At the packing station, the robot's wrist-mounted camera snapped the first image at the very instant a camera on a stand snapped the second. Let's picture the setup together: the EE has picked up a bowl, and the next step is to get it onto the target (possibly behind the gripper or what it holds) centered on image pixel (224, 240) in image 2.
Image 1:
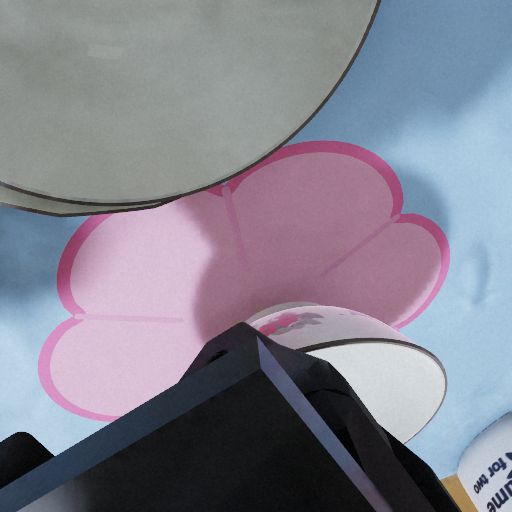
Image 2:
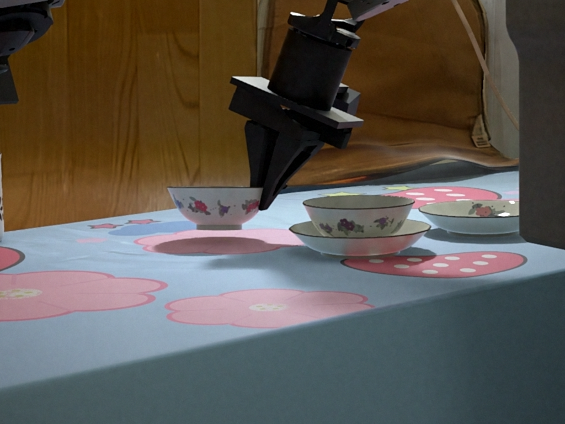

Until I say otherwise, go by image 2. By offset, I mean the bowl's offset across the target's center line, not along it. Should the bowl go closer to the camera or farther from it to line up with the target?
Farther
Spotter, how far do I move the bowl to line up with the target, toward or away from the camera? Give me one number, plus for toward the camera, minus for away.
-4 mm
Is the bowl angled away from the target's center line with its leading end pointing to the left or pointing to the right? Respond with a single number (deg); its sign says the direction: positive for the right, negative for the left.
-2
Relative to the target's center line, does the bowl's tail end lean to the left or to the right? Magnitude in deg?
Right, 2 degrees
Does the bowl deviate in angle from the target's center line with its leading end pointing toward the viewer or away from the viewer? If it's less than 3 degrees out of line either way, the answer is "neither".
Toward
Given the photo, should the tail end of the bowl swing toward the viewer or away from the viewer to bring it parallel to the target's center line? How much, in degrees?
Toward, 6 degrees
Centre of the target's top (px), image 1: (259, 323)
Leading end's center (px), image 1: (284, 338)
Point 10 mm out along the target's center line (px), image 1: (268, 343)
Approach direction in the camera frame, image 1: [-0.30, -0.62, 0.72]
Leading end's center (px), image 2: (219, 229)
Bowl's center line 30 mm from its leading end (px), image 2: (219, 194)
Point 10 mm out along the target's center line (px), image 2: (224, 229)
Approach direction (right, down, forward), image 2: [0.02, 0.99, 0.13]
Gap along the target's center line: 10 mm
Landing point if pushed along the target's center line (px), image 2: (219, 241)
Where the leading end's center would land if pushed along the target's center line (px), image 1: (274, 318)
